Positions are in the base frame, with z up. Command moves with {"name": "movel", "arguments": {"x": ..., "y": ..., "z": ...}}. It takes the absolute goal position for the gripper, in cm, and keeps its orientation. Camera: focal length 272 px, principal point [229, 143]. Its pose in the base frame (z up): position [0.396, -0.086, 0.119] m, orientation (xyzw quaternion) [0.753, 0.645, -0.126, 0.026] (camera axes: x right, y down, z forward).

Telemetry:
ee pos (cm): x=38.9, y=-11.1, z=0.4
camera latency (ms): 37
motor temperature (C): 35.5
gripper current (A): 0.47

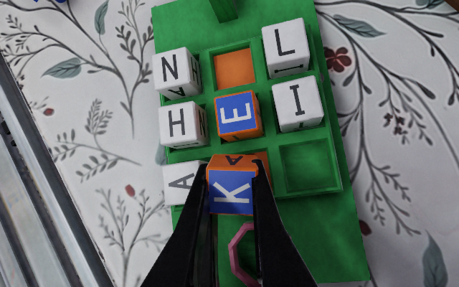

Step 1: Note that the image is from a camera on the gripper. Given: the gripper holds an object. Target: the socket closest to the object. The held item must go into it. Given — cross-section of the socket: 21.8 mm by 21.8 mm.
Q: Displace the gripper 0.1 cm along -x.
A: {"name": "movel", "arguments": {"x": 38.8, "y": -11.1, "z": 0.4}}
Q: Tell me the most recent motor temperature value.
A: 35.5 C
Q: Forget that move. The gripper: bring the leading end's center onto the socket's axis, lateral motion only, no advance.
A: {"name": "movel", "arguments": {"x": 38.9, "y": -10.7, "z": 0.4}}
